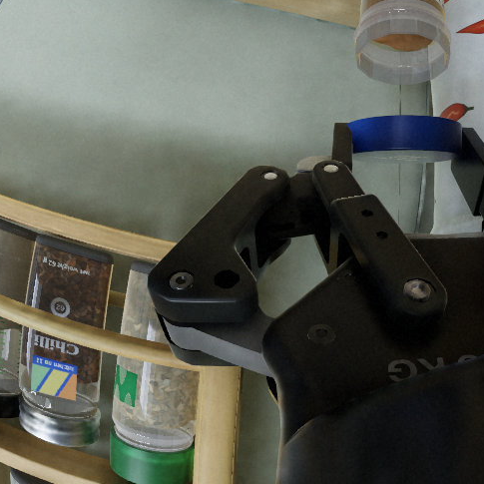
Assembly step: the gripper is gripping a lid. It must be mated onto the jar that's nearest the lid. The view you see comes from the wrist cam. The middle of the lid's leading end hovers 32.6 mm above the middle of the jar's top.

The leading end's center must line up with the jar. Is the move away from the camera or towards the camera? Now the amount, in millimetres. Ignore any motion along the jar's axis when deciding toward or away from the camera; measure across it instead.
towards, 2.5 mm

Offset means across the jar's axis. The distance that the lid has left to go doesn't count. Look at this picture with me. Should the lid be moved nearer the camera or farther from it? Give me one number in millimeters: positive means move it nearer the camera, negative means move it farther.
+2.5 mm

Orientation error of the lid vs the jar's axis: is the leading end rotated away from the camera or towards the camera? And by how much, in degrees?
towards, 13°

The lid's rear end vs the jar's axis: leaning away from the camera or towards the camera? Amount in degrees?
away, 13°

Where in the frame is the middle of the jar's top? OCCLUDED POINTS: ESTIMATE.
(402, 60)

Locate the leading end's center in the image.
(403, 127)

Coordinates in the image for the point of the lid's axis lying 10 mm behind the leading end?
(403, 151)

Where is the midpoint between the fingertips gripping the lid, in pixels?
(401, 143)

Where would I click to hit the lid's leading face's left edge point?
(344, 128)

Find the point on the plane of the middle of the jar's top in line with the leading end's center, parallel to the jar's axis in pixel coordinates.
(403, 63)

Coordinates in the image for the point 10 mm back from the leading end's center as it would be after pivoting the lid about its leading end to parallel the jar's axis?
(403, 149)

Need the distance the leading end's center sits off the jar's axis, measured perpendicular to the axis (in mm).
2.5 mm
